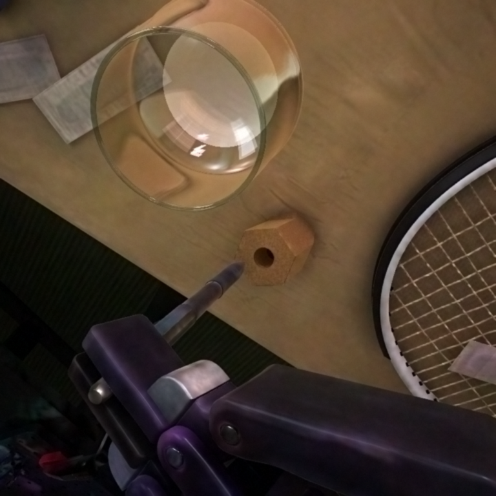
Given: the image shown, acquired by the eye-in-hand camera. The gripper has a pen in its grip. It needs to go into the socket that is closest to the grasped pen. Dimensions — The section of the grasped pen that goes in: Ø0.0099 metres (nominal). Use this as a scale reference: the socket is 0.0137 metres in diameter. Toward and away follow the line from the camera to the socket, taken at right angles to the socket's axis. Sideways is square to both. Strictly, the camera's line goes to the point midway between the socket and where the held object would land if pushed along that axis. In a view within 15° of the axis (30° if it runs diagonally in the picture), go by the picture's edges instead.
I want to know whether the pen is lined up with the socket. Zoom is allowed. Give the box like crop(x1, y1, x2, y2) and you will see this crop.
crop(190, 220, 300, 330)
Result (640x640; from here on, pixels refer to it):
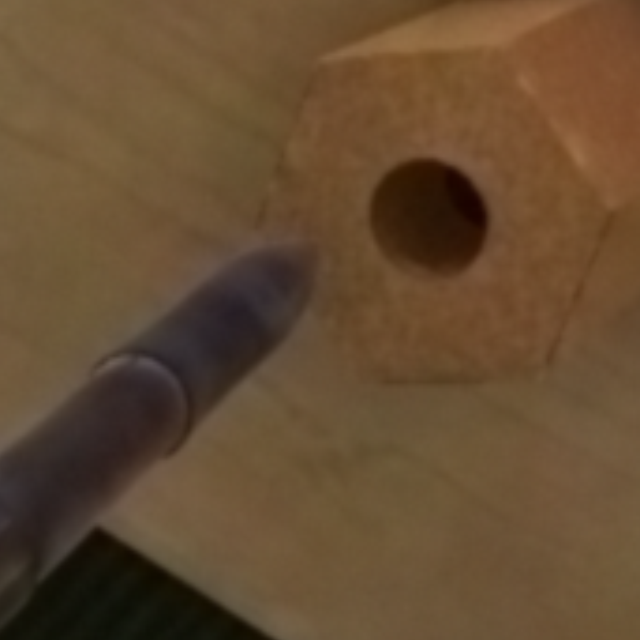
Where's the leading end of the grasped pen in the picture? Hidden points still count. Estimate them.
(313, 247)
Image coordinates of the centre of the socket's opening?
(427, 220)
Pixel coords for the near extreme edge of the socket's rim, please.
(477, 190)
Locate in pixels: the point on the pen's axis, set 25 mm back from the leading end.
(235, 317)
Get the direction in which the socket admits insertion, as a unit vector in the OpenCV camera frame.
[0.40, -0.20, 0.89]
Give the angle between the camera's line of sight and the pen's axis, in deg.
23 degrees
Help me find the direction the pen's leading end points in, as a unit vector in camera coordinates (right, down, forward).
[0.28, -0.23, 0.93]
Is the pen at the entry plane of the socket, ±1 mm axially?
No
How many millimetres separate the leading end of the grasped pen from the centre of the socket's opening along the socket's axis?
15.8 mm
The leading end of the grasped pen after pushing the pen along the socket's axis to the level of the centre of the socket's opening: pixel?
(371, 212)
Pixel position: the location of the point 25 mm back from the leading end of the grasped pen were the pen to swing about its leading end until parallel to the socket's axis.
(204, 310)
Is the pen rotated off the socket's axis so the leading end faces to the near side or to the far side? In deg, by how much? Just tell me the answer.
Far side, 5 degrees
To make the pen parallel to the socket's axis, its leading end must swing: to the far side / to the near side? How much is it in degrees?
Near side, 5 degrees
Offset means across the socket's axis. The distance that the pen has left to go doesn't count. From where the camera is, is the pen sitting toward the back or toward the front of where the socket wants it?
back
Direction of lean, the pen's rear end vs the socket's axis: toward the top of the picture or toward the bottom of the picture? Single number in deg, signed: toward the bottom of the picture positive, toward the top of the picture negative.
5
